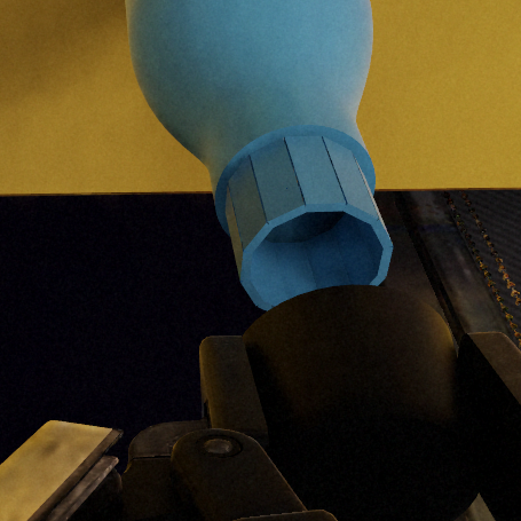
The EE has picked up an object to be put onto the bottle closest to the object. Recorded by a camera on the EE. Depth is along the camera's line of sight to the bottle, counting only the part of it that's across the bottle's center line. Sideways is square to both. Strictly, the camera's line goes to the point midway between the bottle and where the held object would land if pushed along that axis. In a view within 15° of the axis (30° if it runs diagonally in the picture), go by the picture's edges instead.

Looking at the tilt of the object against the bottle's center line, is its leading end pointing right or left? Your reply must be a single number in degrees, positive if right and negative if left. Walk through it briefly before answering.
Leading end at (340, 362)
20 mm back along its center line: (358, 454)
If it were straight, that would be at (366, 450)
The difference has a component of 9.5 px left
At about 6.43 px/mm, that's 9.5 / 6.43 = 1.5 mm
Its back end leans asin(1.5 / 20) = 4° that way, so its leading end points right
Final answer: +4
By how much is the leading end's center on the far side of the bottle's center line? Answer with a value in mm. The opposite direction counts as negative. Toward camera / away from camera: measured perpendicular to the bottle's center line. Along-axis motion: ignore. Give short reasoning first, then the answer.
Leading end at (340, 362), bottle at (315, 264)
Gap along the axis ≈ 38.3 mm
Pushed straight on, it lands at (299, 229)
Its miss has a component of 38.0 px closer to the camera
Scale that way ≈ 3.7 px/mm
Offset = 38.0 / 3.7 = 10.3 mm
Final answer: -10.3
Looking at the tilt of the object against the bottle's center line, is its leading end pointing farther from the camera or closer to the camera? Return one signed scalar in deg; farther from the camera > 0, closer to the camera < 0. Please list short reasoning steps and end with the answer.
If it were straight, the object would be seen about 47° from end-on
It's seen about 48° from end-on
Its back end leans 48 - 47 = 1° farther from the camera, so its leading end points closer to the camera
Final answer: -1
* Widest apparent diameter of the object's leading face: 222 px
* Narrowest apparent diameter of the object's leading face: 142 px
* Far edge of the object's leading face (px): (360, 426)
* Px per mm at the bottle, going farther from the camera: 3.6
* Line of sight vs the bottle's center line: 41°
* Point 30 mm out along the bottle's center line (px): (347, 365)
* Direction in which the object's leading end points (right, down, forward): [0.04, -0.70, 0.71]
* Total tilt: 4°
